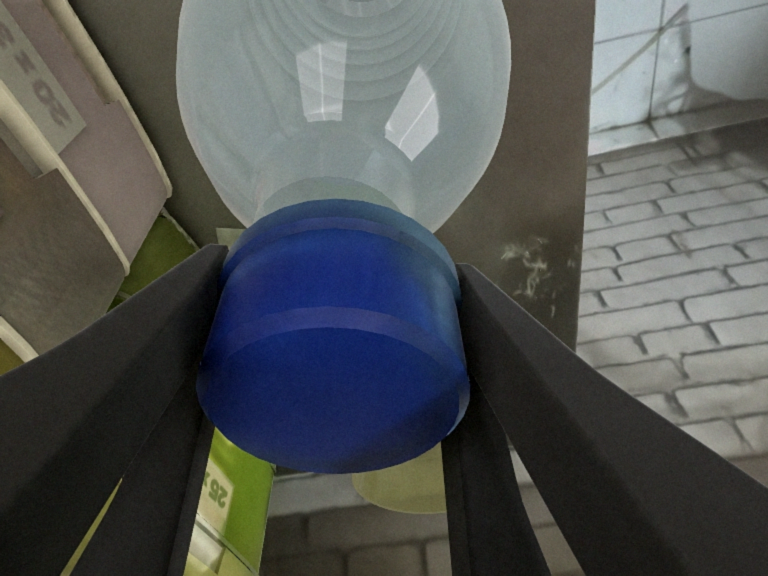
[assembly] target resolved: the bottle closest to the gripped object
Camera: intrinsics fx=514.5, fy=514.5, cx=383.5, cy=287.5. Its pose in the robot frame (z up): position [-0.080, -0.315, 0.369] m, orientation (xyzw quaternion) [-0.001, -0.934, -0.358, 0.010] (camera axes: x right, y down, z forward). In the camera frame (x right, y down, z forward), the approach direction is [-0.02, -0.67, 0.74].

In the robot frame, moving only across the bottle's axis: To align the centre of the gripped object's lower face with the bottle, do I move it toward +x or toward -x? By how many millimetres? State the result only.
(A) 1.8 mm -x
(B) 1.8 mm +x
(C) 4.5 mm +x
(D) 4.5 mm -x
B

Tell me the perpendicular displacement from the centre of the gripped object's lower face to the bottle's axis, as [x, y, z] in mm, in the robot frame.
[1.8, -1.9, 0.0]

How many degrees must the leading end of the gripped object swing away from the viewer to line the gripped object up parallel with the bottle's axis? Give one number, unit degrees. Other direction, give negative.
1

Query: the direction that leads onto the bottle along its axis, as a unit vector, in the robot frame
[0.00, 0.00, -1.00]

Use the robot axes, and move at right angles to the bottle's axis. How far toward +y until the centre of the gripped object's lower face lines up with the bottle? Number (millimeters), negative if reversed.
-1.9

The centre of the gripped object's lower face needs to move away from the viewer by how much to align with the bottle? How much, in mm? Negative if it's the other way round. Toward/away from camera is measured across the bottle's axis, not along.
-1.7

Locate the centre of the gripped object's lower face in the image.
(341, 299)

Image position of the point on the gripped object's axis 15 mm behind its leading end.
(336, 379)

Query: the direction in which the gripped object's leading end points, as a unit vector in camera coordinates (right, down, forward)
[-0.02, -0.68, 0.74]

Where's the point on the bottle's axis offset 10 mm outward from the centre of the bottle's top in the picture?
(328, 288)

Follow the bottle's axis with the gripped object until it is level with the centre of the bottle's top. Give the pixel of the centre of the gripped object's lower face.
(343, 256)

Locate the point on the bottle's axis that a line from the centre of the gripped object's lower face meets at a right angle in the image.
(328, 289)
